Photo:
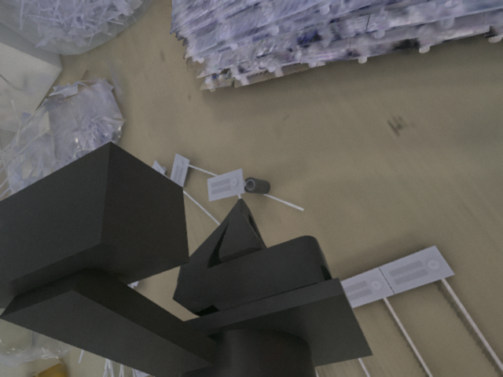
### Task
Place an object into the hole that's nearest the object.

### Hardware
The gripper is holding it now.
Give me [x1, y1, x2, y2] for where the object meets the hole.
[190, 130, 290, 230]
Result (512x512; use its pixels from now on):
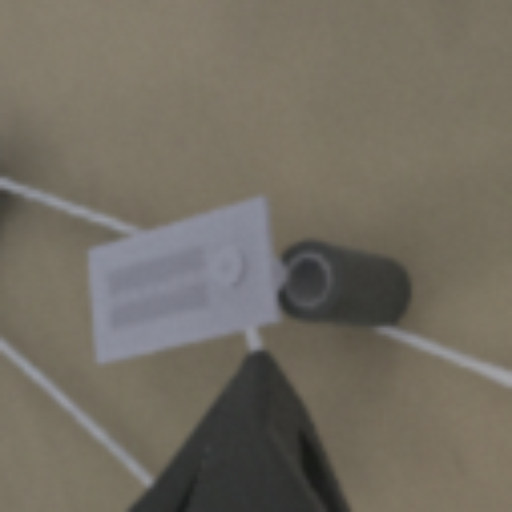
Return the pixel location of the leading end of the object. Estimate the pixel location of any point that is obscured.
x=271, y=275
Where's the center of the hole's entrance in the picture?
x=307, y=280
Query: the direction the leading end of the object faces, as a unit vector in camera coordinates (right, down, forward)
[0.57, 0.10, 0.82]
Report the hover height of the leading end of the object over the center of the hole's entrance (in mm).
11.5
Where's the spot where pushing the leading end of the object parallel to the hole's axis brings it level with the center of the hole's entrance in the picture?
x=304, y=281
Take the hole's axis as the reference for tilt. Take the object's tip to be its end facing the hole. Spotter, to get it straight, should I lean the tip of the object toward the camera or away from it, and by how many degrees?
Away from the camera, 6°
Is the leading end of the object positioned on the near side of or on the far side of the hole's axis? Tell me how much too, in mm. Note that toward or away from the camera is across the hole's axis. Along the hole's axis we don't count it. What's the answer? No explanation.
0.5 mm to the far side
